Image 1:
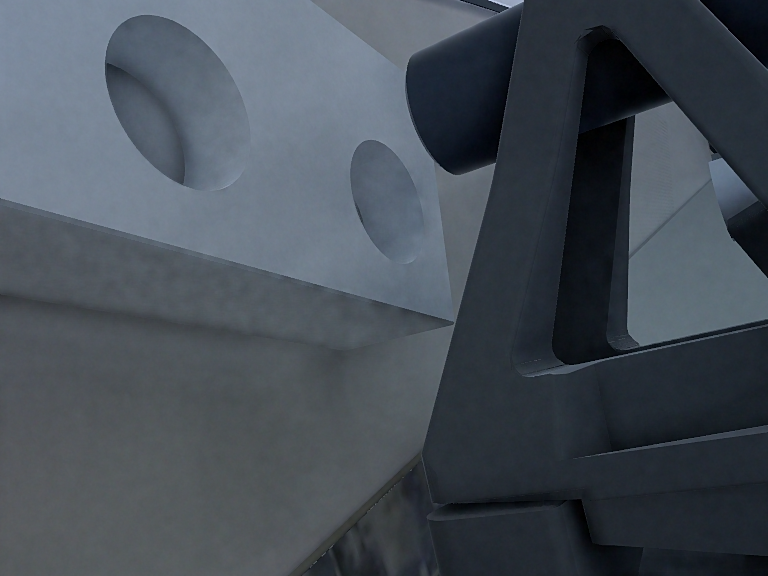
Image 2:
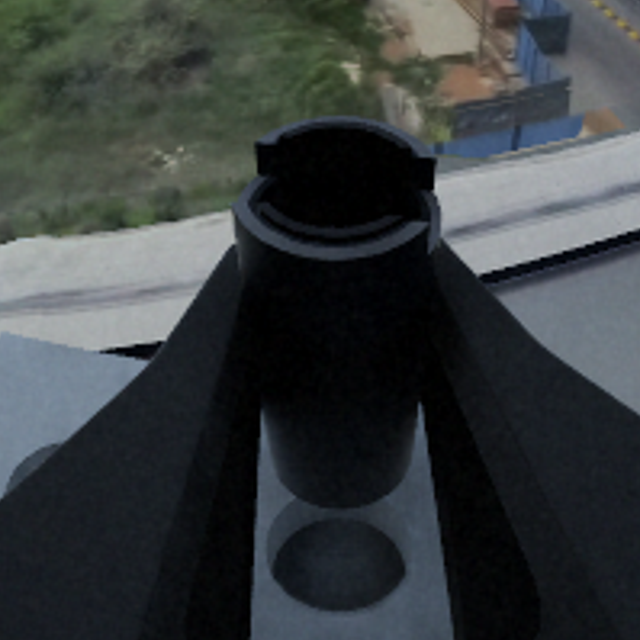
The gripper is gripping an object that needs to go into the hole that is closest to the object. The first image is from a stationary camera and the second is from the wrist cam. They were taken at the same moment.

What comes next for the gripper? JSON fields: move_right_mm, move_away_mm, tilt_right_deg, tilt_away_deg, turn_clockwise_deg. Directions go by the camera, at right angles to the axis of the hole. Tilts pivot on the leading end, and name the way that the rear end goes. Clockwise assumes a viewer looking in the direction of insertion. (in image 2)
{"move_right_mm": -0.3, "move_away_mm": -12.7, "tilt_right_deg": 1, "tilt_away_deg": 1, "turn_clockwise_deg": 0}
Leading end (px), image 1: (437, 115)
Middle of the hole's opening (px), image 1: (389, 201)
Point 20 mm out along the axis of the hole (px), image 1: (482, 167)
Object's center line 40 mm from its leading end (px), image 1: (658, 25)
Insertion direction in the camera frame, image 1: [-0.82, 0.23, 0.53]
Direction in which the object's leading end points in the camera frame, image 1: [-0.82, 0.22, 0.54]
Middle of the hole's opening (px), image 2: (338, 546)
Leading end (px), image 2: (341, 448)
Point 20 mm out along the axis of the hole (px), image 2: (339, 498)
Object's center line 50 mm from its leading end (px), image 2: (338, 246)
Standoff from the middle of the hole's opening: 13.3 mm
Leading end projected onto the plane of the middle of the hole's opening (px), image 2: (340, 483)
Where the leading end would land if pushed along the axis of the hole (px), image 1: (379, 139)
